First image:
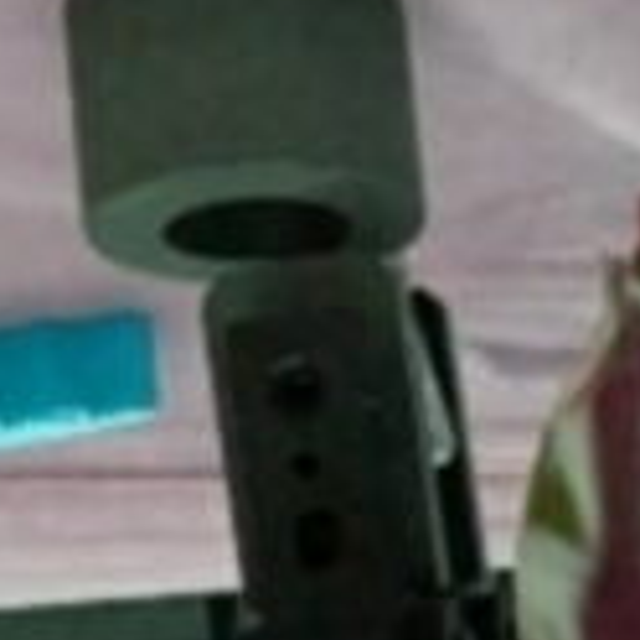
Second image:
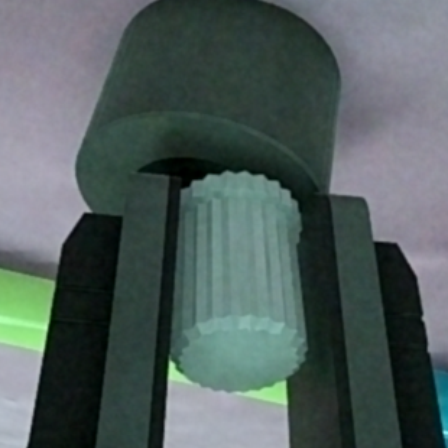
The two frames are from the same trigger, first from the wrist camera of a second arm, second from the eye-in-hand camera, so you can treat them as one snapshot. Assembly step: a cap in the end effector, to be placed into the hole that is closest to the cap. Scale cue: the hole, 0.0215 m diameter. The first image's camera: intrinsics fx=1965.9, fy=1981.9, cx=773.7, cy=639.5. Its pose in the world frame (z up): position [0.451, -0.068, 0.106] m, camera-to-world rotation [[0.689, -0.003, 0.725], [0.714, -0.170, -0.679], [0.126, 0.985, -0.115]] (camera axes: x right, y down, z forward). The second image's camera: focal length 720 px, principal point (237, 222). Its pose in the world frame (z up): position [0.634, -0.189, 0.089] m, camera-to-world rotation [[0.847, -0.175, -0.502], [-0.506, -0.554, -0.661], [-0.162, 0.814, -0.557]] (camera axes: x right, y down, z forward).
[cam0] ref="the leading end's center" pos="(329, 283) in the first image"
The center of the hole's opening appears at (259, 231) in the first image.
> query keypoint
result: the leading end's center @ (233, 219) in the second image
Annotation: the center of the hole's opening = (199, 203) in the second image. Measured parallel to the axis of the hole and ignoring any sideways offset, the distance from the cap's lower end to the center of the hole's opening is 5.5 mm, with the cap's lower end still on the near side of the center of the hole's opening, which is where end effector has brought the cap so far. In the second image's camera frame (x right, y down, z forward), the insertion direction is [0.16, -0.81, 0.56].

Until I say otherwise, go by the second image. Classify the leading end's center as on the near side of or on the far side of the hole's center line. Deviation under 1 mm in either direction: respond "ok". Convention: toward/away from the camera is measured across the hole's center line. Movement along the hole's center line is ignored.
near side

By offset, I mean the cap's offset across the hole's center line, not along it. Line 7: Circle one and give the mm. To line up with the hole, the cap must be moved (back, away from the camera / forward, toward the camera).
Back, away from the camera, 6 mm

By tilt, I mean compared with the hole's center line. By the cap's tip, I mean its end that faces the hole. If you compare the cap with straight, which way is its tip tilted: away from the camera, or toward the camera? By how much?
Away from the camera, 10 degrees

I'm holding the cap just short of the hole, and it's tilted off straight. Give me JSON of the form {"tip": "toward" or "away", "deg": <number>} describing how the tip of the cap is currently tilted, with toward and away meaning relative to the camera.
{"tip": "away", "deg": 10}

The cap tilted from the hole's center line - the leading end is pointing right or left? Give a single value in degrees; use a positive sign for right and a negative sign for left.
-9

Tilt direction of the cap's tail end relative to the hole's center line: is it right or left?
right

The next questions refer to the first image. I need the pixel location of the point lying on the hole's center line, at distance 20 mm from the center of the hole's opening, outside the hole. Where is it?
(275, 400)

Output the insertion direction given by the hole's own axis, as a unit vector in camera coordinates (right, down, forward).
[-0.13, -0.99, 0.11]

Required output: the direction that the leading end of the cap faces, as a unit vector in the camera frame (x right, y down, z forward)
[-0.31, -0.95, -0.04]

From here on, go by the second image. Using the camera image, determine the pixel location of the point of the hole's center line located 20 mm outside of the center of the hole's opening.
(170, 320)

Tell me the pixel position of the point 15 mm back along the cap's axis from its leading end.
(236, 305)

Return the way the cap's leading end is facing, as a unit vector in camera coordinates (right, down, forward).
[-0.03, -0.73, 0.68]

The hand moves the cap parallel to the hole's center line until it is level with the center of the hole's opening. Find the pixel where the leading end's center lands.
(240, 188)

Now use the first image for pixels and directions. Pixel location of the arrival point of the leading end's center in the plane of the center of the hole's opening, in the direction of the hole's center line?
(324, 238)
